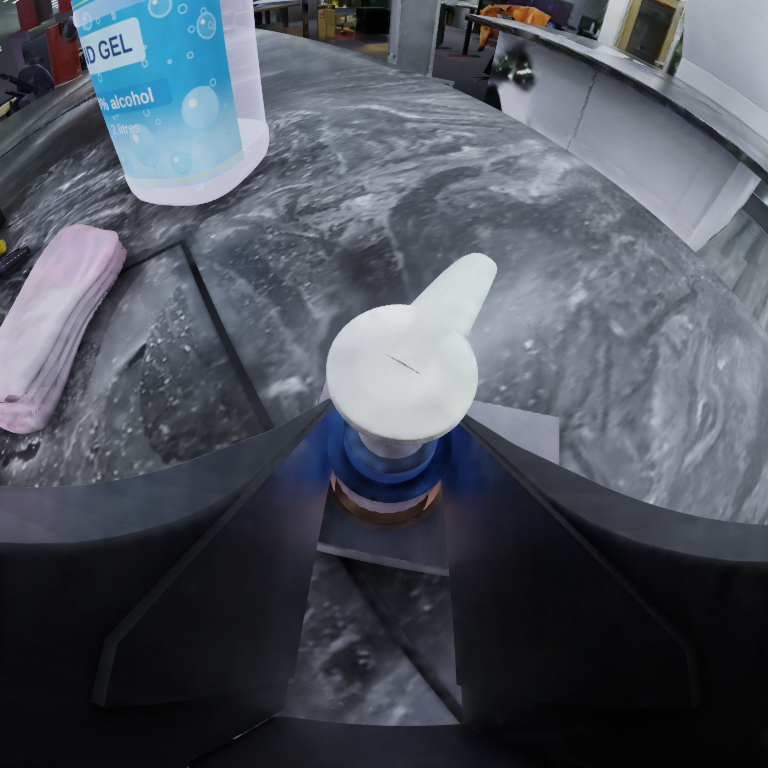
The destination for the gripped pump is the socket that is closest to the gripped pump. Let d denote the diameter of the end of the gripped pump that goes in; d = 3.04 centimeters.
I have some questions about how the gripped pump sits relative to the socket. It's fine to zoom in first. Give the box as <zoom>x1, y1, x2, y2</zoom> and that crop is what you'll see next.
<zoom>210, 250, 510, 550</zoom>
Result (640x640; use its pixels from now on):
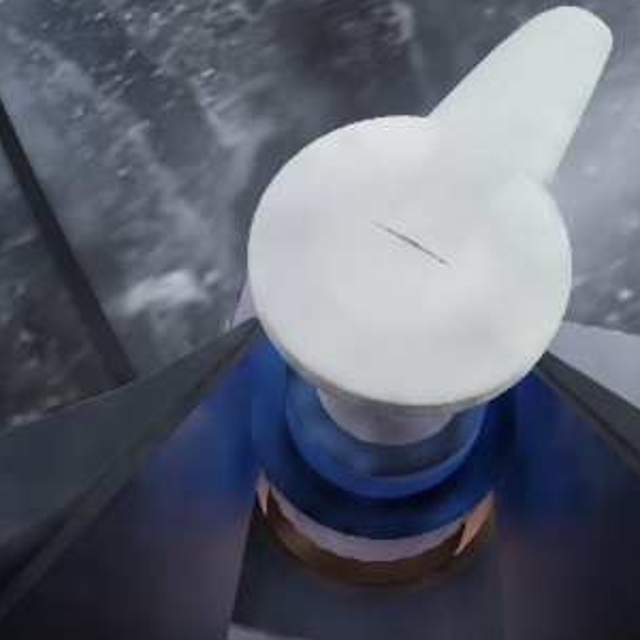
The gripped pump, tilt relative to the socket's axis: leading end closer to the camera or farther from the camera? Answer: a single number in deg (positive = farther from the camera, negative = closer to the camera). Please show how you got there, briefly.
Leading end at (378, 451)
50 mm back along its center line: (406, 286)
If it were straight, that would be at (418, 259)
The difference has a component of 28.6 px closer to the camera
At about 11.06 px/mm, that's 28.6 / 11.06 = 2.6 mm
Its upper end leans asin(2.6 / 50) = 3° that way, so its leading end points farther from the camera
Final answer: 3
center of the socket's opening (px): (377, 463)
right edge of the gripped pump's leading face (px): (489, 474)
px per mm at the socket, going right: 7.2
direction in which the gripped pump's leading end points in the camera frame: [-0.04, 0.44, 0.90]
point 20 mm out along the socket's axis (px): (387, 414)
